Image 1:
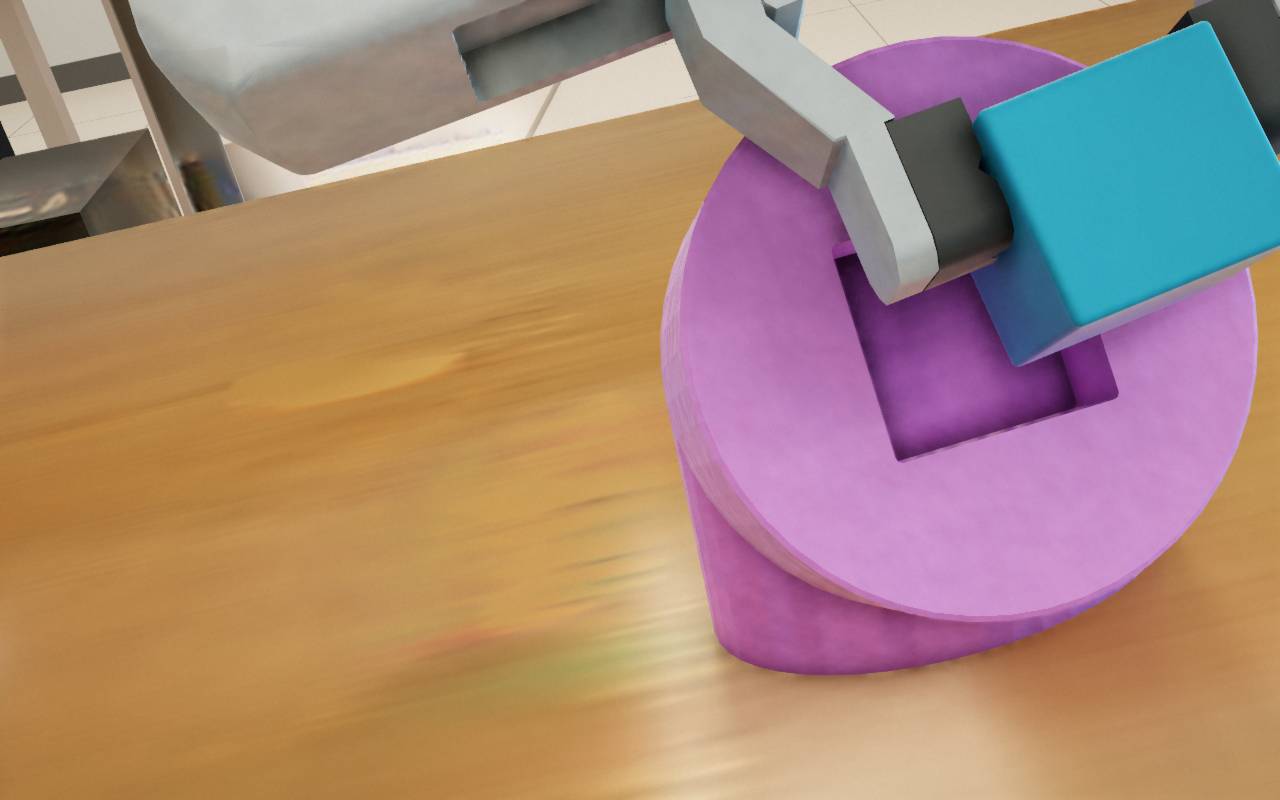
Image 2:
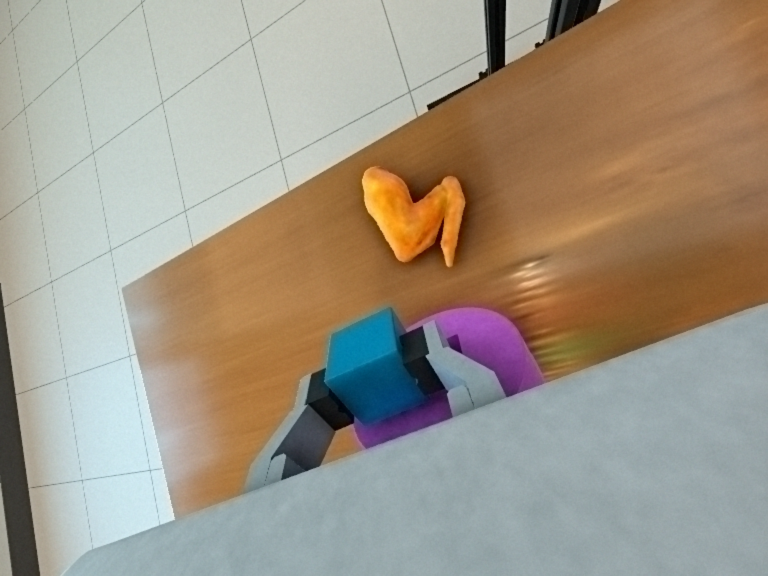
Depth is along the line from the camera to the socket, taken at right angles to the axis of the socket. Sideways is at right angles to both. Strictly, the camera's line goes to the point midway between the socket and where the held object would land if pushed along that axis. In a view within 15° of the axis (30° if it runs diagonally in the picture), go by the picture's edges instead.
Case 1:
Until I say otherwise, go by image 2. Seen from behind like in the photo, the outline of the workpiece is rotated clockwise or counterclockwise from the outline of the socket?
counterclockwise
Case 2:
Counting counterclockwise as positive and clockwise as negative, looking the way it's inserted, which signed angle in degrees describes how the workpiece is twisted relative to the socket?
6°
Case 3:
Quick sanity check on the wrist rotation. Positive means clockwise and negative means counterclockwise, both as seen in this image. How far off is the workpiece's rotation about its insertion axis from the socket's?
-6°
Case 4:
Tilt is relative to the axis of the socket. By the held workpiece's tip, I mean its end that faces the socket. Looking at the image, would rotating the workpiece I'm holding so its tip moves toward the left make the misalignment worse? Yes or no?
Yes
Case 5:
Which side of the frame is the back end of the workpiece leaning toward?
Right
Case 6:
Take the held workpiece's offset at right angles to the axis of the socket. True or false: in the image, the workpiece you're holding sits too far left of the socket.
True
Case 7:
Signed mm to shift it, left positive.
-15.7 mm
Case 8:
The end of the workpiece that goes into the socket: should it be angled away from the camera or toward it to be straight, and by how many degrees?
Toward the camera, 6°
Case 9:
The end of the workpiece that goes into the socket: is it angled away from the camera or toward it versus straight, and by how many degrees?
Away from the camera, 6°
